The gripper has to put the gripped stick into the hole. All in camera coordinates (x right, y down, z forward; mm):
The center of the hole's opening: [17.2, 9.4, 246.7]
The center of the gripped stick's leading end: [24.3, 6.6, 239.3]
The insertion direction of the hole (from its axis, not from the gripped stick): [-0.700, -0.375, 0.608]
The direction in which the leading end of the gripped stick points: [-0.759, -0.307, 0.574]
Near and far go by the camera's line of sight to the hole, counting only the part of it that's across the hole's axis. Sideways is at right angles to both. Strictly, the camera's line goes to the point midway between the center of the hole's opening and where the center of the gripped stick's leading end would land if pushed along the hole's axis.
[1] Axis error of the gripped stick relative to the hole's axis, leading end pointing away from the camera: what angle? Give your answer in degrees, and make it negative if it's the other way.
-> -2
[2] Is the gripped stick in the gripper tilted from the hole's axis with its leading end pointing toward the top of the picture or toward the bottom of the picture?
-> down
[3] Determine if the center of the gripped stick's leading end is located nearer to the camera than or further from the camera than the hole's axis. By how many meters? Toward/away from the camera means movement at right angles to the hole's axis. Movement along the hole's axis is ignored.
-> nearer, 0.003 m
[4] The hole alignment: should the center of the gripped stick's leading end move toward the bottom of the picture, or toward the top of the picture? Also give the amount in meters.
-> down, 0.006 m
